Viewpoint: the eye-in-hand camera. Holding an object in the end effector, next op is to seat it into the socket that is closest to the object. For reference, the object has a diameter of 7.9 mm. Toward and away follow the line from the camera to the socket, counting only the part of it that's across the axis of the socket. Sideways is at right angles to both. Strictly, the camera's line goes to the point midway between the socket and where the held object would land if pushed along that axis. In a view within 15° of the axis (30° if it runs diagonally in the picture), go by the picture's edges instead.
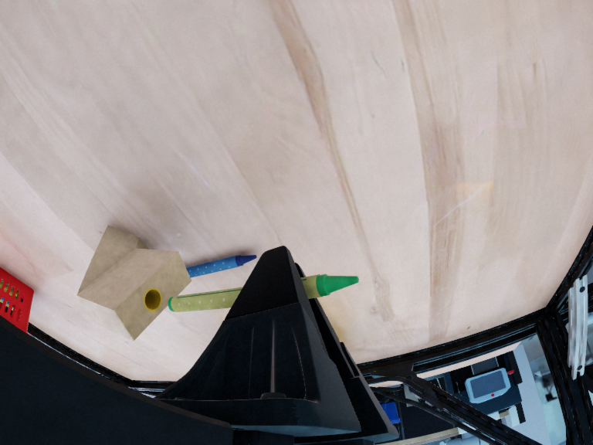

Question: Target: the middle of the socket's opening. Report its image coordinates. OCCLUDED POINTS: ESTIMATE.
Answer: [152, 299]
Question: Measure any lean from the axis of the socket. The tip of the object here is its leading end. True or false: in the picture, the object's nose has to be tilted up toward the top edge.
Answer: True
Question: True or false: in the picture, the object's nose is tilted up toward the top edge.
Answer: False
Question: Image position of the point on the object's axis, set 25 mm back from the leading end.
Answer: [209, 300]
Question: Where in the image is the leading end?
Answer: [173, 304]
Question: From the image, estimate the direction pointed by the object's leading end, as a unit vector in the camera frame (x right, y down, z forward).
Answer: [-0.88, 0.23, 0.41]
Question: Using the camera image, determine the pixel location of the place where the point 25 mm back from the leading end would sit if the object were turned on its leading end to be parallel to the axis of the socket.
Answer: [210, 312]
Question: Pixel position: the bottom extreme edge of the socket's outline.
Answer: [151, 309]
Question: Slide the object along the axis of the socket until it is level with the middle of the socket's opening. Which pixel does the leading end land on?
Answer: [152, 299]
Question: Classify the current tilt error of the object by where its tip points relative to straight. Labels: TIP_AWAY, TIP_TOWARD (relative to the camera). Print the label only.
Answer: TIP_AWAY
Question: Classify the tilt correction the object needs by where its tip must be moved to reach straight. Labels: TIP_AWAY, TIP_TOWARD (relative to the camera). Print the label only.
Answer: TIP_TOWARD
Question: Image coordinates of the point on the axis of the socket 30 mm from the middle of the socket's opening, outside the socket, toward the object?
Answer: [192, 308]
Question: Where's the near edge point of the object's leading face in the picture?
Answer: [167, 303]
